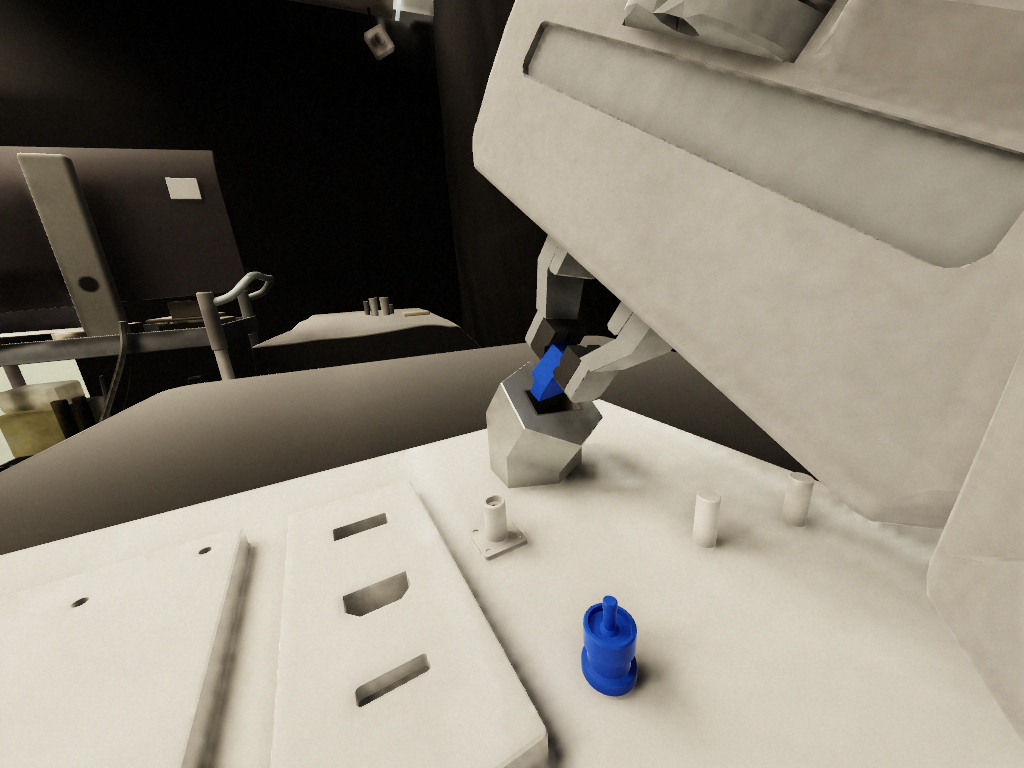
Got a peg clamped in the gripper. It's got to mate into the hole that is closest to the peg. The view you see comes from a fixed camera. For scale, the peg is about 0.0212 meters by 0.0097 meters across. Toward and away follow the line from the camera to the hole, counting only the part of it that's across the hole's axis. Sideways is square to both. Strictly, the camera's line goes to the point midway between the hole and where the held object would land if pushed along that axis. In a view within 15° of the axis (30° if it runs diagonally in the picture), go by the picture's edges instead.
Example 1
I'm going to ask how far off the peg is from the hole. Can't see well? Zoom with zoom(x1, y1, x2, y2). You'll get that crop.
zoom(470, 360, 600, 490)
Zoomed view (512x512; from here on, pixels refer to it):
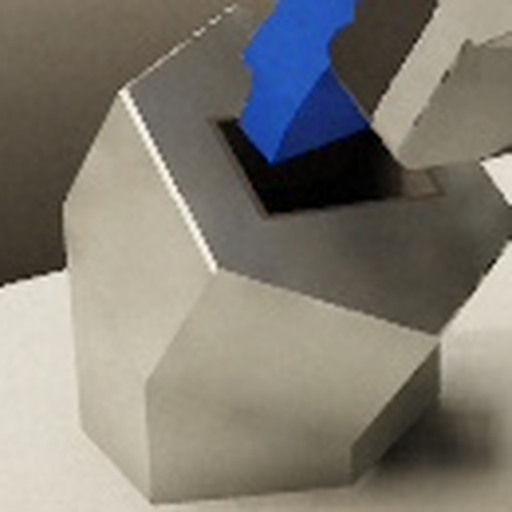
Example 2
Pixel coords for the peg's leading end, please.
(315, 120)
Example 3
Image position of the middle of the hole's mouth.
(328, 157)
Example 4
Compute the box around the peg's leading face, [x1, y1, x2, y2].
[236, 80, 391, 164]
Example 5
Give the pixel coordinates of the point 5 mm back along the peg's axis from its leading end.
(328, 90)
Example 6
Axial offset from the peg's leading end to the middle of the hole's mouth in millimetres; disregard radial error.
8 mm
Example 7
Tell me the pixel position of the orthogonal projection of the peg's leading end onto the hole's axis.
(356, 115)
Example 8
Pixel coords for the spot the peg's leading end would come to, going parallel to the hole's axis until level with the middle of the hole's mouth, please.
(288, 163)
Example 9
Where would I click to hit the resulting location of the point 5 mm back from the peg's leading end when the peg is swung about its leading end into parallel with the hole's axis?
(333, 91)
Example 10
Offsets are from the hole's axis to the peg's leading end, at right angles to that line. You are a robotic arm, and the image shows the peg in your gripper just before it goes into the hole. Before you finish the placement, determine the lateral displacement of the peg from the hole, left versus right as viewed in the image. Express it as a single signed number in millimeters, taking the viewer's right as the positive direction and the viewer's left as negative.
-4 mm
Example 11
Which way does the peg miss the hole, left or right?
left
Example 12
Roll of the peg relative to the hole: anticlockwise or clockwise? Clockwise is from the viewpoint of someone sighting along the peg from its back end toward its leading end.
Anticlockwise
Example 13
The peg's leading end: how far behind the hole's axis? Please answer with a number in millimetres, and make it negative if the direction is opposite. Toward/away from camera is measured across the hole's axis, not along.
-5
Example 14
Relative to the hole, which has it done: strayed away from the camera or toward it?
toward
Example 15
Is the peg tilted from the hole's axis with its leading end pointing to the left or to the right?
Right
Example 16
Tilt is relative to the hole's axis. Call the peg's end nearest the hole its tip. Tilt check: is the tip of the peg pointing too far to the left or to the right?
right
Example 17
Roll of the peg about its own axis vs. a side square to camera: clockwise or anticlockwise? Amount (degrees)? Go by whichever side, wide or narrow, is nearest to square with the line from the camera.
Clockwise, 34.7°
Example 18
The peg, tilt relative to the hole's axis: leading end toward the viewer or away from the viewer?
Away
